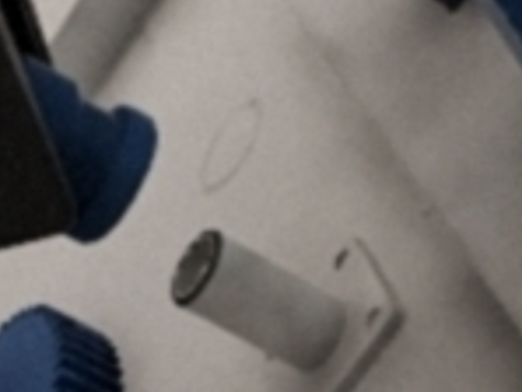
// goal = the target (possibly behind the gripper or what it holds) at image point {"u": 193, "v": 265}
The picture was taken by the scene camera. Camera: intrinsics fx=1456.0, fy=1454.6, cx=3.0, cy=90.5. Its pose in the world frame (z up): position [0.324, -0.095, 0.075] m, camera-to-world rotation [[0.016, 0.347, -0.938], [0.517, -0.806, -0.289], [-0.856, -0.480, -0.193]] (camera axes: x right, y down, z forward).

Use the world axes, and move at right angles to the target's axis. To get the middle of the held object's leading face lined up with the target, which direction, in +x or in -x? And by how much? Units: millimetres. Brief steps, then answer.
Move down in the image ≈ 3.7 mm, along [0.32, -0.95, 0.00]
Move away from the camera ≈ -2.3 mm, along [-0.95, -0.32, 0.00]
x: 3.7 × 0.32 + -2.3 × -0.95 = 3.4 mm
Final answer: +x, 3.4 mm
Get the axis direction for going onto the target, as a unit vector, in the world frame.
[0.00, 0.00, -1.00]
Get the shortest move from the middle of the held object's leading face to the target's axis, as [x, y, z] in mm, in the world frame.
[3.4, -2.8, 0.0]
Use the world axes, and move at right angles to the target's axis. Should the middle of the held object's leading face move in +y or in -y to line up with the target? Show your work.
Move down in the image ≈ 3.7 mm, along [0.32, -0.95, 0.00]
Move away from the camera ≈ -2.3 mm, along [-0.95, -0.32, 0.00]
y: 3.7 × -0.95 + -2.3 × -0.32 = -2.8 mm
Final answer: -y
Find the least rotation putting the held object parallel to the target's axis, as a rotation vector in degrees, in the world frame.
[0, -1, 0]
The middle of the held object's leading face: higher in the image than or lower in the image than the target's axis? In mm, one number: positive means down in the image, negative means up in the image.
-3.7
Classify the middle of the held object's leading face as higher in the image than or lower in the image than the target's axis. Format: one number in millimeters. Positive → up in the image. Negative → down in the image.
3.7
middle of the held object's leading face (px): (119, 181)
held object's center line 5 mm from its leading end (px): (76, 158)
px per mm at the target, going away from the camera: 3.7
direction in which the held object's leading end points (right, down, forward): [0.86, 0.47, 0.21]
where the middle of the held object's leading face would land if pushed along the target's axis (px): (203, 228)
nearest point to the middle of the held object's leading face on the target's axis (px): (107, 218)
